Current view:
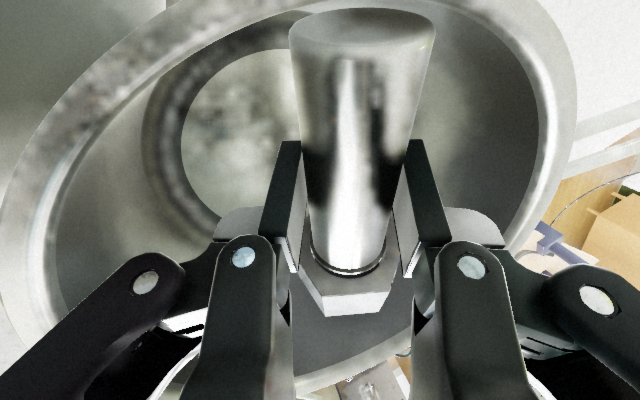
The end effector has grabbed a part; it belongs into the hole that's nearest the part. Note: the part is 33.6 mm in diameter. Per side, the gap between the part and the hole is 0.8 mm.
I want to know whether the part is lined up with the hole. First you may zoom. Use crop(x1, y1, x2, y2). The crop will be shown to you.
crop(160, 10, 550, 400)
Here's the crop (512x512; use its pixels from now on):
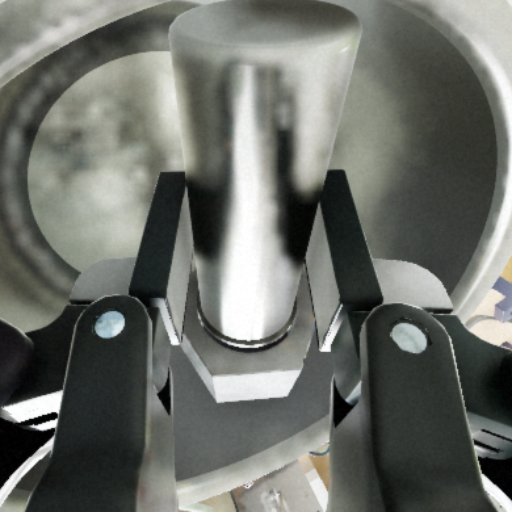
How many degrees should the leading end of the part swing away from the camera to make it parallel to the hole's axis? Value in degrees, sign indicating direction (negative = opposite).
6
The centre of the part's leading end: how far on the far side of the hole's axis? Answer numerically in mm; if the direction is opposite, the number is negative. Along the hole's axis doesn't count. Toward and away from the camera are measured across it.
-1.5
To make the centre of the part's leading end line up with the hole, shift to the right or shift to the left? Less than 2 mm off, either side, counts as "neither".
neither
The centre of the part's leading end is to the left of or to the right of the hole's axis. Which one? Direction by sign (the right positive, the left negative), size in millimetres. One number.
-0.3
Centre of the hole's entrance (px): [246, 303]
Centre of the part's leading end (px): [246, 301]
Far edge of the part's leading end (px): [248, 263]
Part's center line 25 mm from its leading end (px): [248, 252]
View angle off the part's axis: 33 degrees
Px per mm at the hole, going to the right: 2.9
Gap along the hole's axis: 4.2 mm
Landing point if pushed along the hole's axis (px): [245, 307]
